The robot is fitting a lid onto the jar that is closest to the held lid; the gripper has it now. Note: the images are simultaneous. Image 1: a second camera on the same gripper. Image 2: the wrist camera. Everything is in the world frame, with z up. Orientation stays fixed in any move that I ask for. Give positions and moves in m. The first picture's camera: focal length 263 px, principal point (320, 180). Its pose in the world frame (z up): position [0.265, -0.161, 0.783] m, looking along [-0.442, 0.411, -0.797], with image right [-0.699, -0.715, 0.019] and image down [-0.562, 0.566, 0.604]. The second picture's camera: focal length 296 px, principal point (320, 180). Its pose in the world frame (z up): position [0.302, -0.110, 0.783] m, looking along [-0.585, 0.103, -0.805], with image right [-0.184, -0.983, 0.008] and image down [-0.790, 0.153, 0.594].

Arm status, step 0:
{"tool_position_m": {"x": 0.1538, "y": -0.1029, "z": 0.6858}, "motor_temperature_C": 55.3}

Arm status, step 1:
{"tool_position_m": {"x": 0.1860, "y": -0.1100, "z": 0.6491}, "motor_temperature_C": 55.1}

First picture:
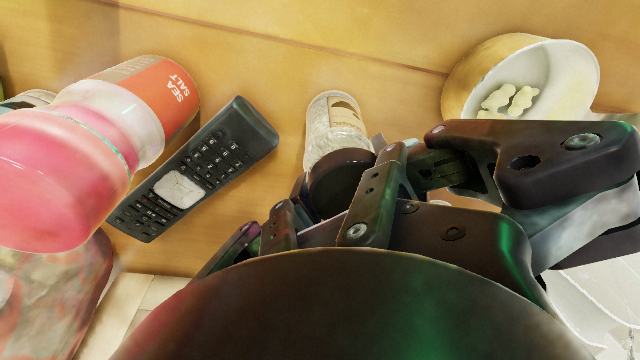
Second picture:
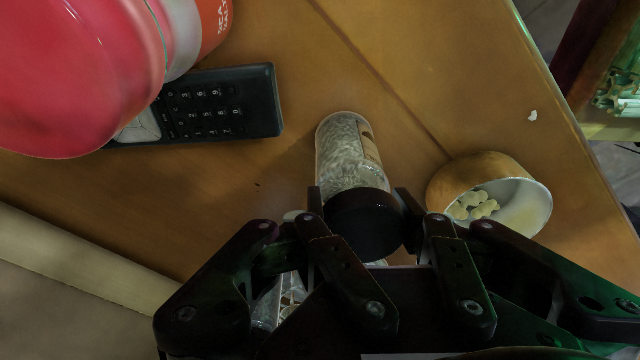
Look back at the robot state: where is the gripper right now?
{"x": 0.1860, "y": -0.1100, "z": 0.6491}

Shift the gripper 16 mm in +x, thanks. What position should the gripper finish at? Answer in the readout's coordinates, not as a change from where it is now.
{"x": 0.2020, "y": -0.1100, "z": 0.6491}
